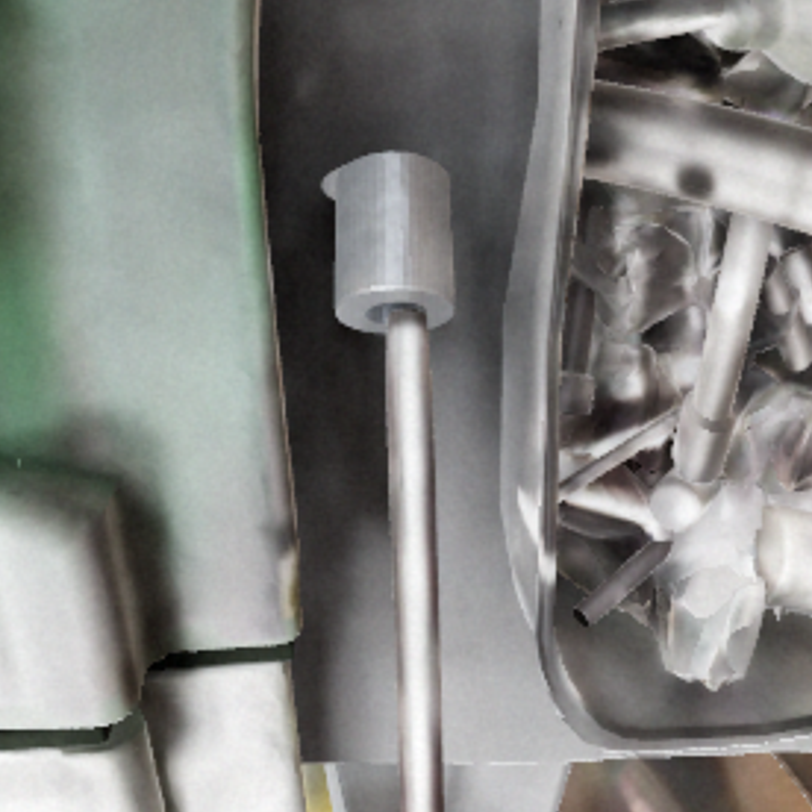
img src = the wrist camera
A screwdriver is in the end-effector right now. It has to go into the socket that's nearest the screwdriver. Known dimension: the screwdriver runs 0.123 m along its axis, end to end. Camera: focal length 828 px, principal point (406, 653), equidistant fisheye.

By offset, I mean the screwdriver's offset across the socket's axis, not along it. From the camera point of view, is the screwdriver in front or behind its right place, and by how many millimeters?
In front, 1.8 mm
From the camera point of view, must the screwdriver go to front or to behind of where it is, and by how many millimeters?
To behind, 1.8 mm
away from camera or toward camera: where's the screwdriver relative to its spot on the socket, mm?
toward camera, 1.8 mm
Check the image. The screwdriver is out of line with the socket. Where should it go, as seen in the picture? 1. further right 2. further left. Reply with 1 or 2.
2
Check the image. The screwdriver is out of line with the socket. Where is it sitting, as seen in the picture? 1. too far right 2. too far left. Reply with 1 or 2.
1
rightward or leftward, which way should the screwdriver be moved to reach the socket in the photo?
leftward
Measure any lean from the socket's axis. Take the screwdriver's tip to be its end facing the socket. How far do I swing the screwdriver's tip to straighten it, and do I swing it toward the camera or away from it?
8°, away from the camera
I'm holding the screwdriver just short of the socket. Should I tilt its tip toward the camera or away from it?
Away from the camera.
